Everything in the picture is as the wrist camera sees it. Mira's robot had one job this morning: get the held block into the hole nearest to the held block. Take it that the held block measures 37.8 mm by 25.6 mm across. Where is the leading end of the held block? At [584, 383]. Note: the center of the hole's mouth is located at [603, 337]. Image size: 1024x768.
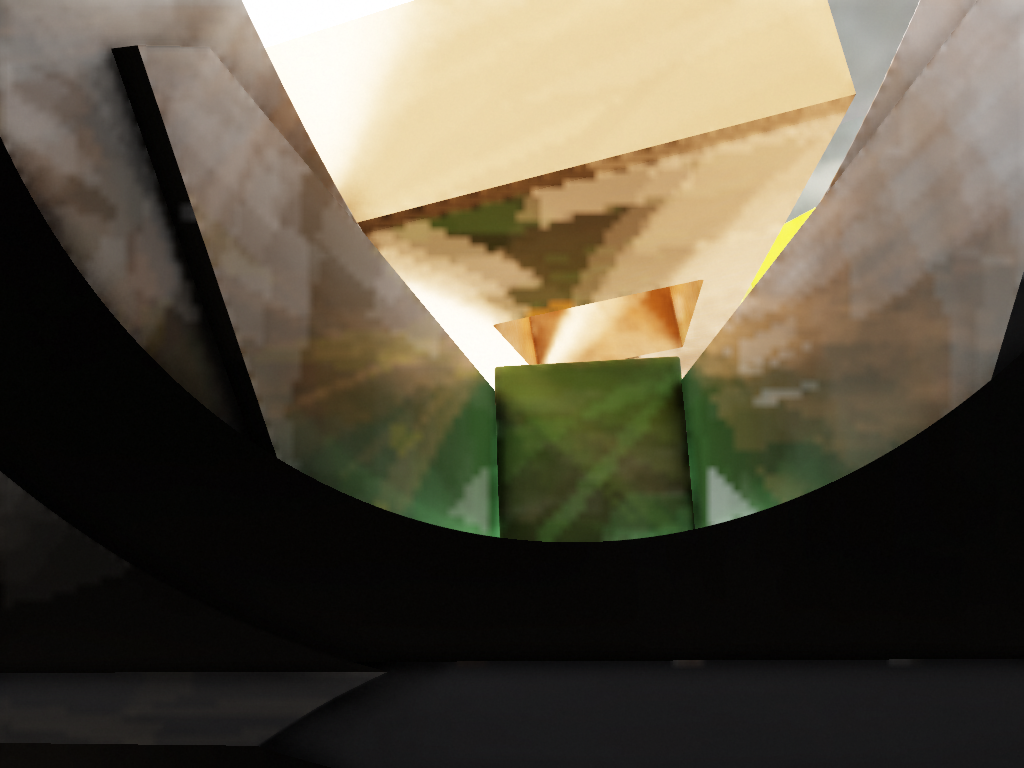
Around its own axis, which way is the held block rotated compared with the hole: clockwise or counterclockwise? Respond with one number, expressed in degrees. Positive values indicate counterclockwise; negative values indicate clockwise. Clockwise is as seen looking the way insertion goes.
-6

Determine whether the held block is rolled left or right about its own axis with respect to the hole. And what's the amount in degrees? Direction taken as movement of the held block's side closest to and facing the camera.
6° right

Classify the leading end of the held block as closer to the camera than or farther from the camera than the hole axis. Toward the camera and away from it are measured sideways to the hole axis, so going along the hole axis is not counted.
closer

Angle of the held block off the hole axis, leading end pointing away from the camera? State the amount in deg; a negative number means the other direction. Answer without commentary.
0

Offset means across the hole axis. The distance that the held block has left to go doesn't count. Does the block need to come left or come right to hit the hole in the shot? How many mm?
Right, 4.7 mm
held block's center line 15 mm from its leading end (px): [589, 473]
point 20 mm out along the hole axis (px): [625, 450]
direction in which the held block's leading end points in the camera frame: [-0.04, -0.98, 0.17]
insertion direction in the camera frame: [-0.16, -0.97, 0.20]
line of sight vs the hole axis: 76°
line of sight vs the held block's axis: 81°
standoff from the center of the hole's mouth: 0.81 cm
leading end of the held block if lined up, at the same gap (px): [612, 382]
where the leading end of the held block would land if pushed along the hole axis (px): [575, 337]
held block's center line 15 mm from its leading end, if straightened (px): [600, 472]
